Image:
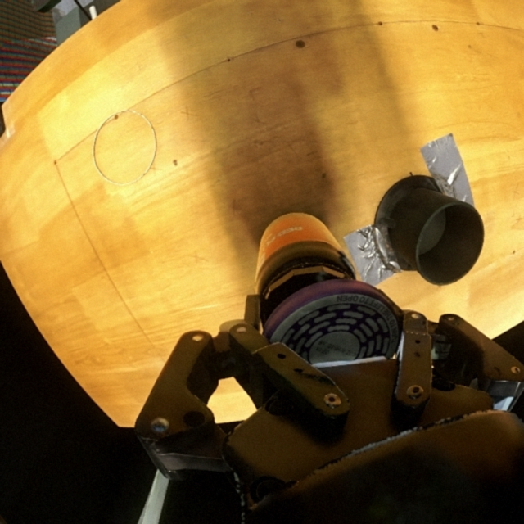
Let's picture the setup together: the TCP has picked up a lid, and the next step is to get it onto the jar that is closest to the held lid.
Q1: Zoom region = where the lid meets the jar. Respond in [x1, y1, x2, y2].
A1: [150, 180, 400, 430]
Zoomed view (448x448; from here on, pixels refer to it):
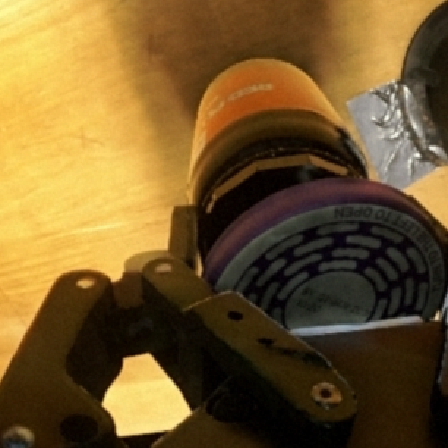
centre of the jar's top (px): (292, 249)
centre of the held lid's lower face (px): (324, 290)
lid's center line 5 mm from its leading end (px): (328, 302)
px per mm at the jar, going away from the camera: 2.6
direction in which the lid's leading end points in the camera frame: [-0.01, -0.37, 0.93]
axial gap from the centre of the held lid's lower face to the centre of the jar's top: 27 mm
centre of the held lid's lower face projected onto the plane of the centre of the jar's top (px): (309, 235)
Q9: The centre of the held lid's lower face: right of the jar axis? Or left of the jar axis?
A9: right
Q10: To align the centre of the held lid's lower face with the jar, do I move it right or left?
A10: left
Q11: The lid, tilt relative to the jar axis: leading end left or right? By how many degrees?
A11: left, 3°
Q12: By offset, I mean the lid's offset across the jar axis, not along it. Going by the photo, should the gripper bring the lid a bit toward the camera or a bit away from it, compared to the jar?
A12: A bit away from the camera, 4 mm.
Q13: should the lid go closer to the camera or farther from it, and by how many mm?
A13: farther from the camera, 4 mm
